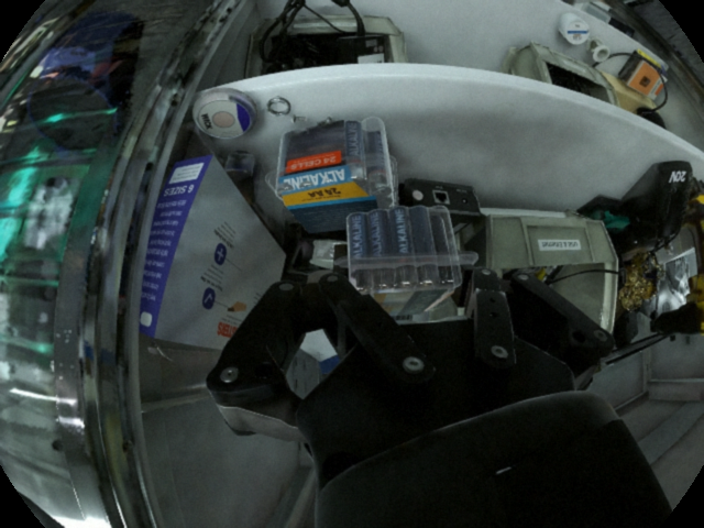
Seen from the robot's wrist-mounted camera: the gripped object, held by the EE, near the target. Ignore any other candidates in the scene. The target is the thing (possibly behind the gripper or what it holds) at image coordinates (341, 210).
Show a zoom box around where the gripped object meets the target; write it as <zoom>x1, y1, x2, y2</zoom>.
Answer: <zoom>180, 10, 600, 430</zoom>
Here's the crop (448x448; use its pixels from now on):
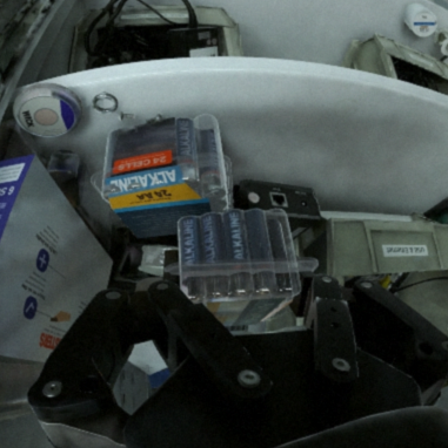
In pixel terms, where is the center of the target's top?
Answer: [172, 213]
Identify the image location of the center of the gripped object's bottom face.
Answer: [227, 238]
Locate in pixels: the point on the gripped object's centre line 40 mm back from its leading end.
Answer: [233, 307]
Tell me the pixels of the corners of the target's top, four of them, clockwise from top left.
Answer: [98, 195], [225, 176], [229, 229], [137, 239]
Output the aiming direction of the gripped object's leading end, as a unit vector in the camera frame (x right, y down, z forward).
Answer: [-0.04, -0.93, 0.37]
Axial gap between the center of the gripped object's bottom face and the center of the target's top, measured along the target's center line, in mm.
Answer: 26.6 mm
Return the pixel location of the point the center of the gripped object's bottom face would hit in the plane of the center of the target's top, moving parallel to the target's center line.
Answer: [222, 198]
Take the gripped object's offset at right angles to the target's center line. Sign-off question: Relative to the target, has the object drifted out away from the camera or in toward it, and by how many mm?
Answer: In toward the camera, 14.9 mm
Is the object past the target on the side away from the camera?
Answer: No
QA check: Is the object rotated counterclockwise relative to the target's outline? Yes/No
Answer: No
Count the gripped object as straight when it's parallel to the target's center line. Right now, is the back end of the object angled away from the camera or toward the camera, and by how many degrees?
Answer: Toward the camera, 5 degrees
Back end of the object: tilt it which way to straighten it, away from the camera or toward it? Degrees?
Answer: Away from the camera, 5°
